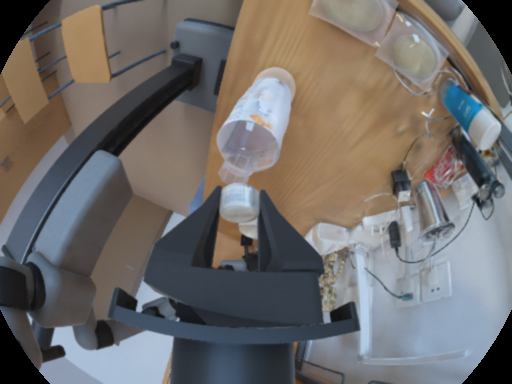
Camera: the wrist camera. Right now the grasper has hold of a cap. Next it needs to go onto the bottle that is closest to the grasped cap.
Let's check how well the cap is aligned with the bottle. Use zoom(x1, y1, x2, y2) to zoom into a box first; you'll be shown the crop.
zoom(180, 130, 280, 230)
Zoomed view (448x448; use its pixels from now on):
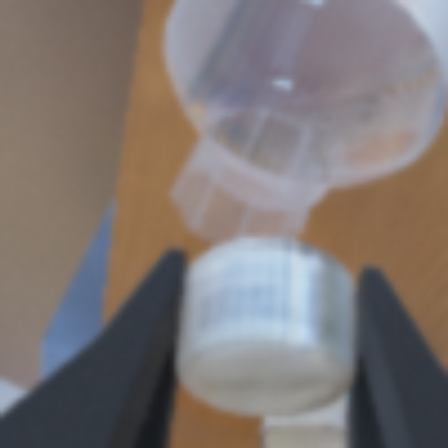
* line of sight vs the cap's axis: 55°
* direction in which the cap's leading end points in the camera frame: [-0.01, -0.82, 0.57]
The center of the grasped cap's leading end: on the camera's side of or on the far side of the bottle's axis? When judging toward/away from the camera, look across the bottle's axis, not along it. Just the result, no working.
far side
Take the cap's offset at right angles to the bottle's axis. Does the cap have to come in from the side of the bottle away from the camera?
Yes
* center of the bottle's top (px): [234, 214]
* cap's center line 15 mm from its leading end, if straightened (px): [242, 355]
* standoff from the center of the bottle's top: 9 mm
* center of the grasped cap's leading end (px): [269, 282]
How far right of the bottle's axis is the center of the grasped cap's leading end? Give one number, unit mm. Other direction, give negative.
10
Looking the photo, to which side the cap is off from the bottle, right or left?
Right
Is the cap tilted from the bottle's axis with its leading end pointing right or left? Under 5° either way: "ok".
left
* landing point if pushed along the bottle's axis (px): [283, 244]
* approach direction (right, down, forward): [0.24, -0.78, 0.58]
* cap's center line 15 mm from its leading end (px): [266, 359]
